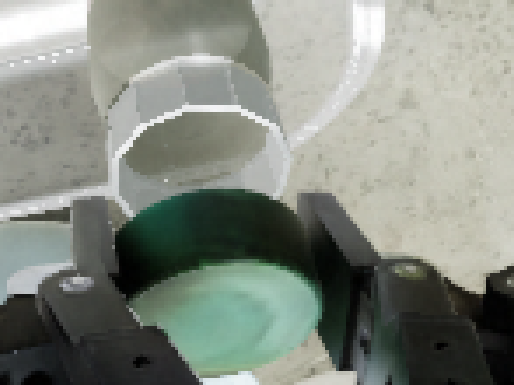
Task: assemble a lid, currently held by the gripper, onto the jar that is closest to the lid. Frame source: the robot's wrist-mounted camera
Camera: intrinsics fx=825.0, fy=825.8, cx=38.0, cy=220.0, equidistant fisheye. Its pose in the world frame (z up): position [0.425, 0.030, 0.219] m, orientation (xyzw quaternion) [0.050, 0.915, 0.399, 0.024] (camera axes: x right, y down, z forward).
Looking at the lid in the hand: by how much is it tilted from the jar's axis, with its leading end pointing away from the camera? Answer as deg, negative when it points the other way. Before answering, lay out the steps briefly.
Leading end at [205, 255]
10 mm back along its center line: [212, 295]
If it were straight, that would be at [212, 294]
The difference has a component of 0.7 px away from the camera
At about 3.07 px/mm, that's 0.7 / 3.07 = 0.2 mm
Its tail end leans asin(0.2 / 10) = 1° that way, so its leading end points towards the camera
=> -1

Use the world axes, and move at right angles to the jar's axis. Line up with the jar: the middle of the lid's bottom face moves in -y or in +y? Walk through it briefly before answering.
Move right ≈ 2.0 mm, along [-0.99, -0.16, 0.00]
Move away from the camera ≈ -13.6 mm, along [-0.16, 0.99, 0.00]
y: 2.0 × -0.16 + -13.6 × 0.99 = -13.8 mm
=> -y

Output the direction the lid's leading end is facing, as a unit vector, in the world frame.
[0.01, -0.02, -1.00]

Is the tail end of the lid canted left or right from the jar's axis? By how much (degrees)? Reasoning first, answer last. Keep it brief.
Leading end at [205, 255]
10 mm back along its center line: [212, 295]
If it were straight, that would be at [212, 294]
The difference has a component of 0.1 px right
At about 5.12 px/mm, that's 0.1 / 5.12 = 0.0 mm
Its tail end leans asin(0.0 / 10) = 0° that way
=> 0 degrees

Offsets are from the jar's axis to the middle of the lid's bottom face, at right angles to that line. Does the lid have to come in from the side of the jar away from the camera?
Yes

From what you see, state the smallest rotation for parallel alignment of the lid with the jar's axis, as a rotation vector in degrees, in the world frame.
[1, 0, 0]
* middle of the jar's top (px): [201, 174]
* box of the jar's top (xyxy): [110, 104, 290, 236]
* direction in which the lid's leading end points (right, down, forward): [0.00, -0.75, 0.66]
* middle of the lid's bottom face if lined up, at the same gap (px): [207, 209]
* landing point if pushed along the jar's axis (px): [199, 221]
